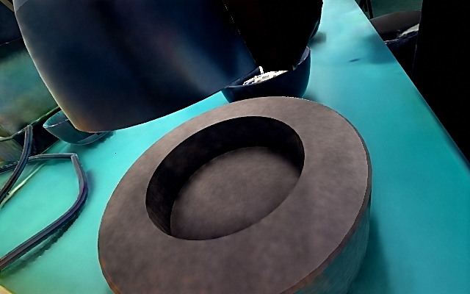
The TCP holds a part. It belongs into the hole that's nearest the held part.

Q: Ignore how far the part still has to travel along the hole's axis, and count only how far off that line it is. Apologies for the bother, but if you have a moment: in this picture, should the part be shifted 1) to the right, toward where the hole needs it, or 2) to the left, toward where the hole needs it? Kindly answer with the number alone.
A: 2
